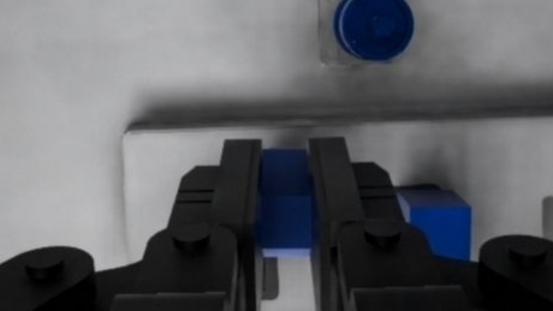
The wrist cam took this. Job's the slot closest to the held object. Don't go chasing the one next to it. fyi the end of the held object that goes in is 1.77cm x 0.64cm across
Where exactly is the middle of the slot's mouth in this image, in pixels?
(247, 245)
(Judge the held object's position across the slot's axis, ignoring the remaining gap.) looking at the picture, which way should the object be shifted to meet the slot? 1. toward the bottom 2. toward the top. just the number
1
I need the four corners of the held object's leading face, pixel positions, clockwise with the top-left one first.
(269, 147), (300, 147), (300, 233), (269, 233)
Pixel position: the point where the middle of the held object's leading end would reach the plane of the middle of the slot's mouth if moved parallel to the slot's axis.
(284, 188)
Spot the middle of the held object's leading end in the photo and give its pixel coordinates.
(284, 190)
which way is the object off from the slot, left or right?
right
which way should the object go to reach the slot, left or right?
left
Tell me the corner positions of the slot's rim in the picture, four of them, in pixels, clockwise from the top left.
(228, 199), (263, 197), (265, 290), (231, 292)
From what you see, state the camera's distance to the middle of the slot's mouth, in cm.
18.3 cm
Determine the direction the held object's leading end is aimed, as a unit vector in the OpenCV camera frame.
[-0.03, -0.05, 1.00]
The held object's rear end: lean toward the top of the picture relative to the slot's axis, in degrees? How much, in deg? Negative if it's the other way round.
0
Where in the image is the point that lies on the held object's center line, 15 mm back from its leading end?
(285, 207)
